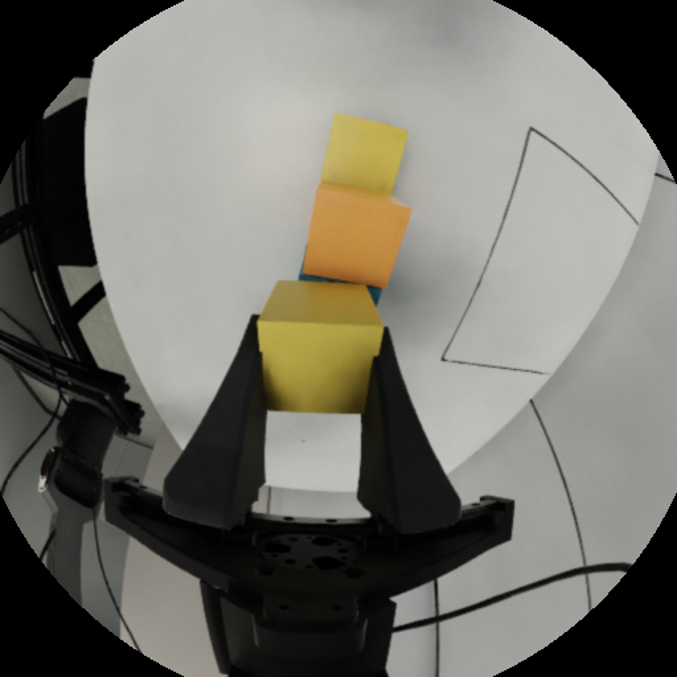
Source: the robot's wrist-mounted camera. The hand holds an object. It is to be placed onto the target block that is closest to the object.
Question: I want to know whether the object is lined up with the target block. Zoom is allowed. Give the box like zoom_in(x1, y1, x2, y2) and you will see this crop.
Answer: zoom_in(230, 220, 450, 440)
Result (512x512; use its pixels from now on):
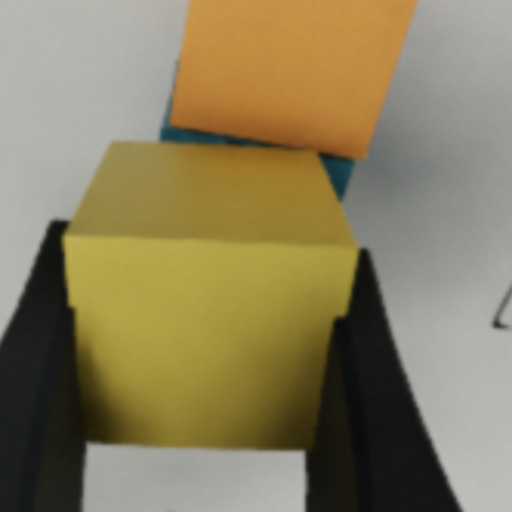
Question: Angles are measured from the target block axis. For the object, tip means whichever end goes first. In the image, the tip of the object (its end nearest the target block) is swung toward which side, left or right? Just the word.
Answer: left
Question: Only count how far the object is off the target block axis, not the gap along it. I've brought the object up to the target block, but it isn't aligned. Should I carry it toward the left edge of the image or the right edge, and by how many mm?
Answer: The right edge, 6.5 mm
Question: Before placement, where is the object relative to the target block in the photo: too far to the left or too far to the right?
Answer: It's too far to the left.
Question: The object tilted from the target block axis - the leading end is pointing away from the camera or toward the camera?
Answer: Away
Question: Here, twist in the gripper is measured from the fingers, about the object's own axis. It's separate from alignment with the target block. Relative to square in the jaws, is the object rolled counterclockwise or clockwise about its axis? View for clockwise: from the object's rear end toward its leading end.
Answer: Counterclockwise
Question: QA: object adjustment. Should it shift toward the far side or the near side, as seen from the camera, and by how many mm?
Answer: Far side, 2.1 mm
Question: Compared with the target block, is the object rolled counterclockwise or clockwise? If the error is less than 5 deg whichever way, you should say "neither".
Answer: Counterclockwise
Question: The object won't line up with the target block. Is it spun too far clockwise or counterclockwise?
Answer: It's spun 7° too far counterclockwise.
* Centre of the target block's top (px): [240, 225]
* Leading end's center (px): [208, 236]
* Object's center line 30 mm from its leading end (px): [206, 321]
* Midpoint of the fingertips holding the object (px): [210, 251]
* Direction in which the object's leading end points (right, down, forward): [-0.05, -0.52, 0.85]
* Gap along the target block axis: 7.5 mm
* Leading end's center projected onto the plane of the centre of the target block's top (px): [210, 215]
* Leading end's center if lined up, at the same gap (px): [240, 246]
